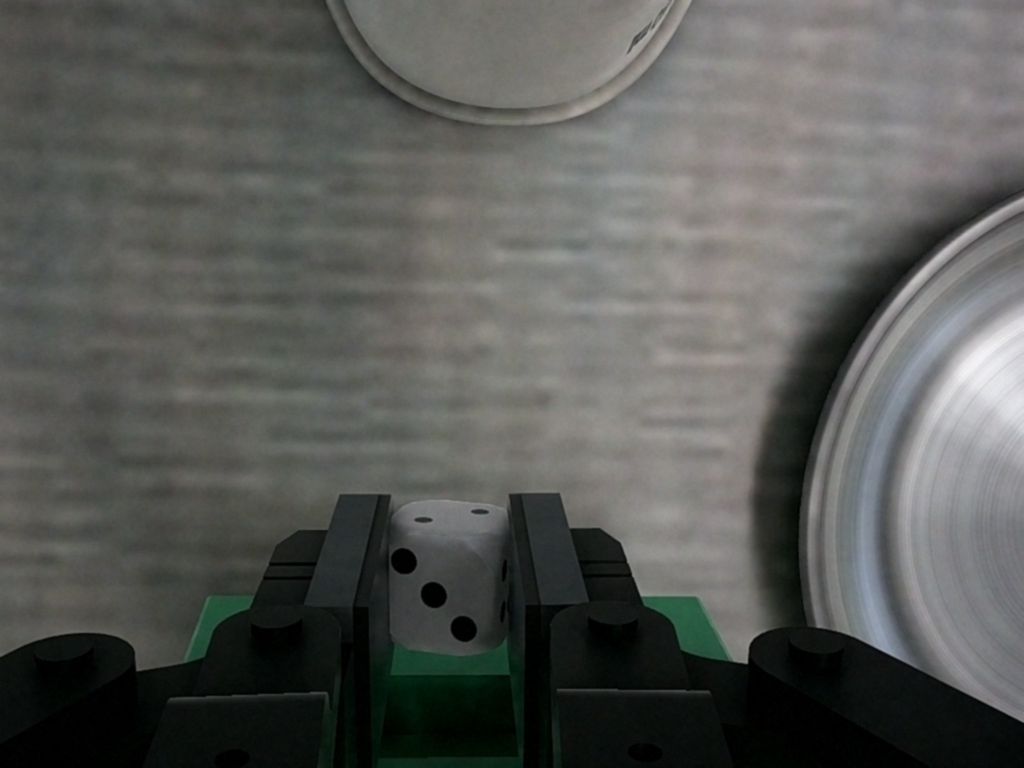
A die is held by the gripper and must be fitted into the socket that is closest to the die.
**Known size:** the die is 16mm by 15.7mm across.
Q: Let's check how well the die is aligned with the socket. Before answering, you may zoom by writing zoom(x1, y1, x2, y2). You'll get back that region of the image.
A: zoom(290, 408, 650, 768)
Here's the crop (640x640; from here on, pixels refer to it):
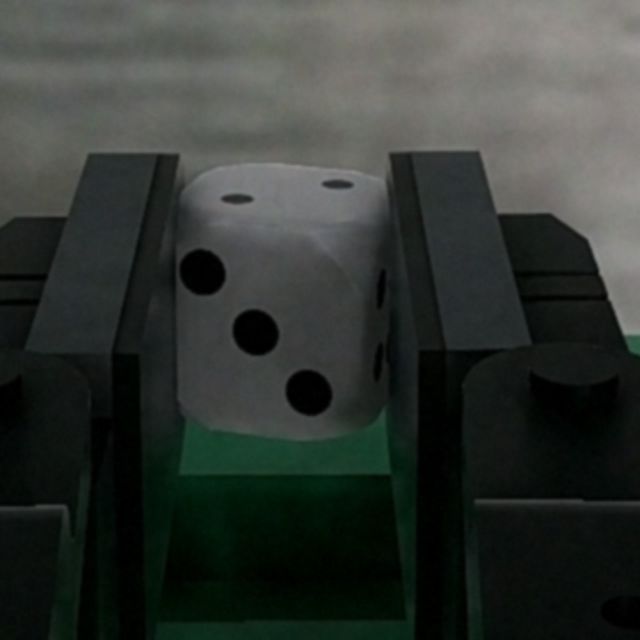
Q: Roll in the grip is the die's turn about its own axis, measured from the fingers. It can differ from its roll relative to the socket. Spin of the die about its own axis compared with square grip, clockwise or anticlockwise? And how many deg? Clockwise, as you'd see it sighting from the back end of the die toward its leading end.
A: clockwise, 15°
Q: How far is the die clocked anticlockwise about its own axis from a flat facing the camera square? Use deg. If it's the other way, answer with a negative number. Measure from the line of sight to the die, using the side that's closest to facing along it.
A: -15
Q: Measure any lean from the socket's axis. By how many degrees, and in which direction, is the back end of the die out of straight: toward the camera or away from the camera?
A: 4°, away from the camera
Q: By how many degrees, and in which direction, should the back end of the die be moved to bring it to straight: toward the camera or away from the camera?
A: 4°, toward the camera
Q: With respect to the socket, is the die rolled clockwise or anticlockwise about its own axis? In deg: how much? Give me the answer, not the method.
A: clockwise, 18°
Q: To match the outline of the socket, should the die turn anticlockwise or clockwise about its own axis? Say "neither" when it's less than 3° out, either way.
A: anticlockwise
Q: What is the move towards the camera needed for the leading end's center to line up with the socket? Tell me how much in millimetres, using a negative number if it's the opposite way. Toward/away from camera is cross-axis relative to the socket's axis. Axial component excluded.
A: -0.6
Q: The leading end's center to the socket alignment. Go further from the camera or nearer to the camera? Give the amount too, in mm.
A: further, 0.6 mm
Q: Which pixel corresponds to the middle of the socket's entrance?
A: (283, 543)
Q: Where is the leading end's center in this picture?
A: (282, 399)
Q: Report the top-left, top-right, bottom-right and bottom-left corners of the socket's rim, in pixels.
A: (144, 475), (412, 473), (438, 619), (135, 622)
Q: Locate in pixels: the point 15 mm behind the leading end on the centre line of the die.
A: (287, 205)
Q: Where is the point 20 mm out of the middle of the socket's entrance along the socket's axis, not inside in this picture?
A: (290, 299)
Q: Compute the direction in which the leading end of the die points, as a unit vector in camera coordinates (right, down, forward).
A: [-0.04, 0.98, 0.18]
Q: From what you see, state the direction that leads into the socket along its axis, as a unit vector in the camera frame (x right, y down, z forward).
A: [-0.04, 0.97, 0.26]
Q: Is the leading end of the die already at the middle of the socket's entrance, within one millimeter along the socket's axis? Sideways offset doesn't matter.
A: no
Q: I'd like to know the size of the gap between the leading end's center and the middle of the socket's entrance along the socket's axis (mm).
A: 12.2 mm
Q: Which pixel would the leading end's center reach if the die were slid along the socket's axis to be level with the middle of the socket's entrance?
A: (278, 546)
